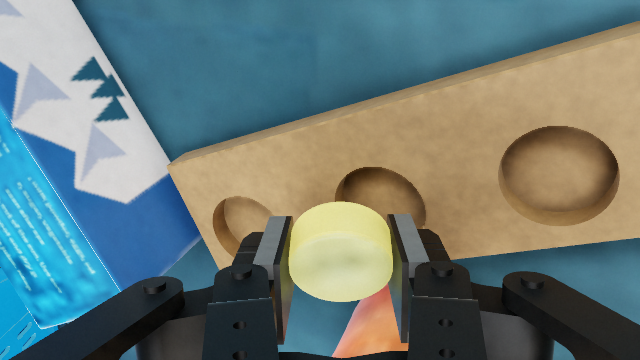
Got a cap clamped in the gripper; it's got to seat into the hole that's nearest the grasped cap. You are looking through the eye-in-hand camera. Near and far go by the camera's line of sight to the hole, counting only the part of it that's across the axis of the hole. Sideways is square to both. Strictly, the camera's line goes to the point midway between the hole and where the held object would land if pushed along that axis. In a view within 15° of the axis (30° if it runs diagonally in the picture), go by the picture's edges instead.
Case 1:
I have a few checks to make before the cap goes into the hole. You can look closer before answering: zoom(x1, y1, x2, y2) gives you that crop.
zoom(230, 90, 480, 340)
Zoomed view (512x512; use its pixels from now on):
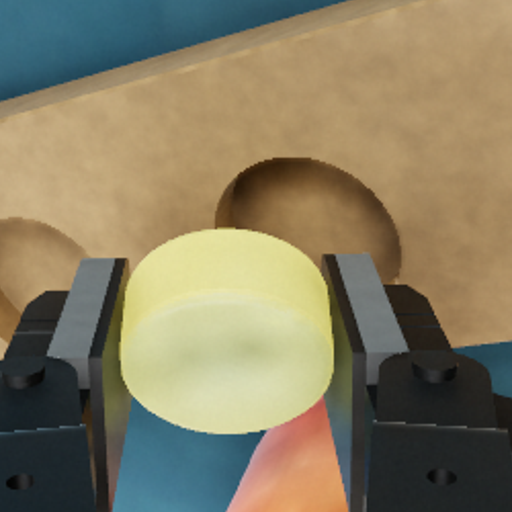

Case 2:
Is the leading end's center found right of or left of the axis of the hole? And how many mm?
Left, 5 mm

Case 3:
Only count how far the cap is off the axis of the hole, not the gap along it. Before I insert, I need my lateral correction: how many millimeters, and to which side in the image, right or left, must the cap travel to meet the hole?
5 mm, right

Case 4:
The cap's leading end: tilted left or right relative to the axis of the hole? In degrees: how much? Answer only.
Left, 23.6°

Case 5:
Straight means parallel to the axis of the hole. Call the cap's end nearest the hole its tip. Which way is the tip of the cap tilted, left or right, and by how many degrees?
Left, 23.6 degrees

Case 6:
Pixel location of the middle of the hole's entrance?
(304, 244)

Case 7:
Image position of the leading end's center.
(226, 298)

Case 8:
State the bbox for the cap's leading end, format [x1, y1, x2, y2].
[126, 223, 328, 364]

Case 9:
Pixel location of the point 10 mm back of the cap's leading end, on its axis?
(226, 351)

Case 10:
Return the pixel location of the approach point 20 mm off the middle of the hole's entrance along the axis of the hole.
(262, 313)

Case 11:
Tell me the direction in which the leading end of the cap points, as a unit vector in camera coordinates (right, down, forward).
[0.03, -0.65, 0.76]

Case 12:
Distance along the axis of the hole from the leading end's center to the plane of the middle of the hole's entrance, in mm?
19 mm

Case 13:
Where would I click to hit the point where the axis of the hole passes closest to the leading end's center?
(265, 309)

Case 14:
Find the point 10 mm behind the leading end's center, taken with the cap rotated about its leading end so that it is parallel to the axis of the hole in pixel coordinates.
(201, 336)

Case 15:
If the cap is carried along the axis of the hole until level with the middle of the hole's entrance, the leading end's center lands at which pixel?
(269, 235)
